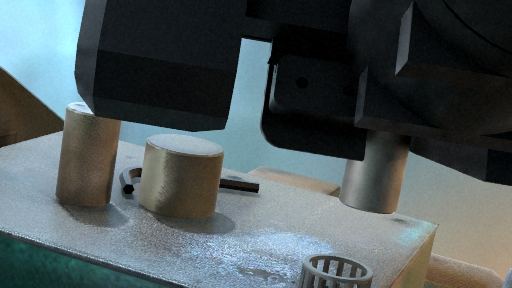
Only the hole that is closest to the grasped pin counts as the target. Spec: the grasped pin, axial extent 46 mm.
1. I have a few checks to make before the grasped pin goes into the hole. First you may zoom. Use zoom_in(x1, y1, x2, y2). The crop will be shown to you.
zoom_in(210, 38, 460, 288)
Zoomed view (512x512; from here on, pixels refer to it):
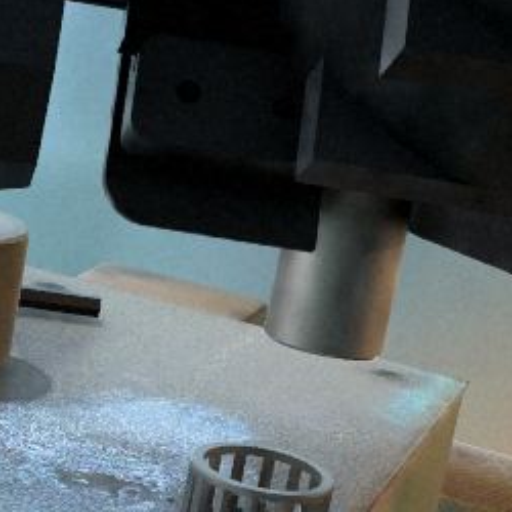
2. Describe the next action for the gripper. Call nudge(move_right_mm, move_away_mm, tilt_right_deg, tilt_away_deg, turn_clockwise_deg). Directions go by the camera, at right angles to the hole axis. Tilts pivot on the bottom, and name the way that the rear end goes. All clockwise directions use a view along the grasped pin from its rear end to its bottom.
nudge(-5.6, -0.4, 0, -3, 0)
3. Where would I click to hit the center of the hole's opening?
[262, 467]
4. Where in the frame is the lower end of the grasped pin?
[322, 344]
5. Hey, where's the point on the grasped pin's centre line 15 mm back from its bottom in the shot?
[340, 256]
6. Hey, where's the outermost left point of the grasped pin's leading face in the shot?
[263, 332]
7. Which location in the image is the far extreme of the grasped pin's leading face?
[324, 332]
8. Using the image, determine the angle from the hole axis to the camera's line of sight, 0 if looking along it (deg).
71
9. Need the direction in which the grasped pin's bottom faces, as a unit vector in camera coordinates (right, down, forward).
[-0.18, 0.97, 0.17]
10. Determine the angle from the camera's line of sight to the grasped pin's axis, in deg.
78
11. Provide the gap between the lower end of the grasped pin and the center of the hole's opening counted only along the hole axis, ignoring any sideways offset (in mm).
23.1
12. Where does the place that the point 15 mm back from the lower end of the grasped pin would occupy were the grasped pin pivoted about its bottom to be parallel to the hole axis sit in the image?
[340, 257]
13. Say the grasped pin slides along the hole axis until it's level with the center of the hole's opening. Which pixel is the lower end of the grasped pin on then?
[295, 474]
